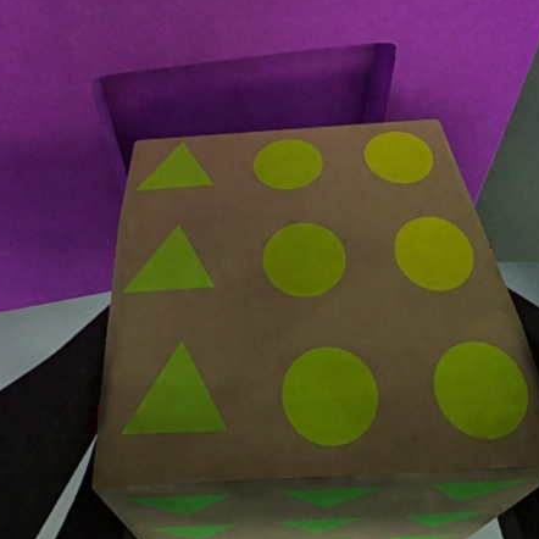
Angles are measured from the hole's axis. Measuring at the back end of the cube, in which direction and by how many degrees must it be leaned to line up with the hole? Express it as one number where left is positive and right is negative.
-10°

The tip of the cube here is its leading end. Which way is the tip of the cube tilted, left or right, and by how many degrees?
Right, 10 degrees

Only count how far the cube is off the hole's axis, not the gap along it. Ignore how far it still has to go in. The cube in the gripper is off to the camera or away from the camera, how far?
Away from the camera, 3.1 mm.

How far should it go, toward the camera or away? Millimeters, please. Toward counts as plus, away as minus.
+3.1 mm

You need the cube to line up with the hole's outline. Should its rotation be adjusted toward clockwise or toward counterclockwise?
It should be adjusted toward clockwise.

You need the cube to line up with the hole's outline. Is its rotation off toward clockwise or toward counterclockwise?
It's off toward counterclockwise.

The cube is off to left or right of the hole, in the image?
Right
